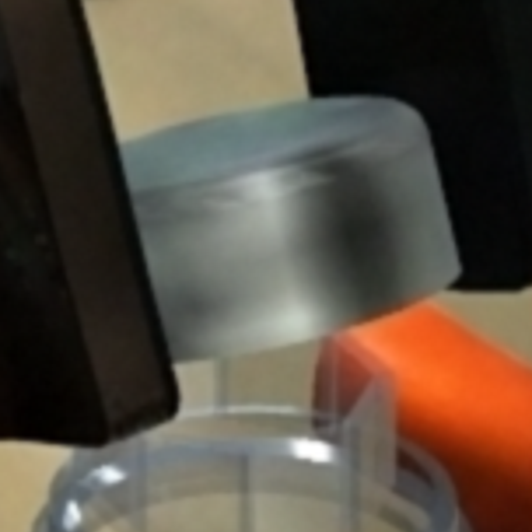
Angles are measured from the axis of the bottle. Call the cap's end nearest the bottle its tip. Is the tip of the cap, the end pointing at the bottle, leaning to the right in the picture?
Yes
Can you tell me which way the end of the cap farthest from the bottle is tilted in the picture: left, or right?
Left
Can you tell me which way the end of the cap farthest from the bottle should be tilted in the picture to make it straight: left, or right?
Right
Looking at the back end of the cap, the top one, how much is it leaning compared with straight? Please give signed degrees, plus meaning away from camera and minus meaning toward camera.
+15.2°
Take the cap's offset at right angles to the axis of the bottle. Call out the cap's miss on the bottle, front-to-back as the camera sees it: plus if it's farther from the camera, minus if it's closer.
-2 mm
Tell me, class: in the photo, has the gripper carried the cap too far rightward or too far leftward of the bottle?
It has carried it too far rightward.
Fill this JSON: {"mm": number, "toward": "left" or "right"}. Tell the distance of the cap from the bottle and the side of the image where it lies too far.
{"mm": 2, "toward": "right"}
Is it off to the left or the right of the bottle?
right
